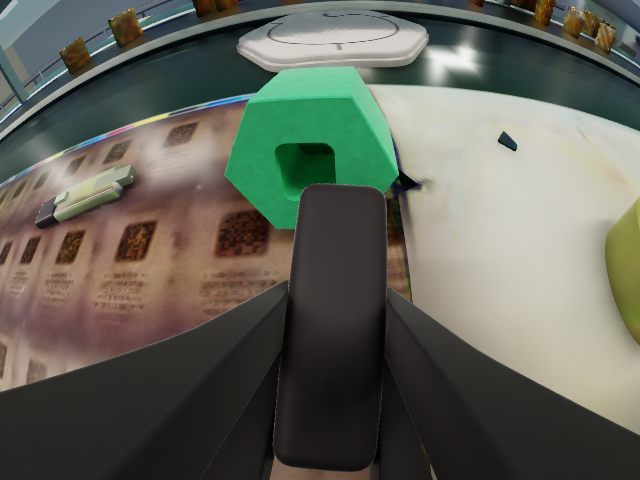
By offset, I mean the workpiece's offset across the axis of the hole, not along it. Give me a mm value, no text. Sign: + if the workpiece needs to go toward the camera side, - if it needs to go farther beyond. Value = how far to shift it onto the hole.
-10.6
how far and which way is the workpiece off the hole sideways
11.7 mm right
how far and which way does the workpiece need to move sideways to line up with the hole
11.7 mm left
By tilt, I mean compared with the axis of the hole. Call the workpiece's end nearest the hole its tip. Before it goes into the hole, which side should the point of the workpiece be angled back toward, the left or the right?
It should be angled back toward the right.
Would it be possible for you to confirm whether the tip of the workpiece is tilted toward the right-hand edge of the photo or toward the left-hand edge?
It is tilted toward the left-hand edge.
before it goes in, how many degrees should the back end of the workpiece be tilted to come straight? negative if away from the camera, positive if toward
+21°
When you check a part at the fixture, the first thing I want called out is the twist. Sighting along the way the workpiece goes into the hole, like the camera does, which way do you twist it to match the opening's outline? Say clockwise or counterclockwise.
counterclockwise
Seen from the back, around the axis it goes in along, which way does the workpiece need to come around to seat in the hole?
Counterclockwise
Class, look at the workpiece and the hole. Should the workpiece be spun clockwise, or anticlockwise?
anticlockwise
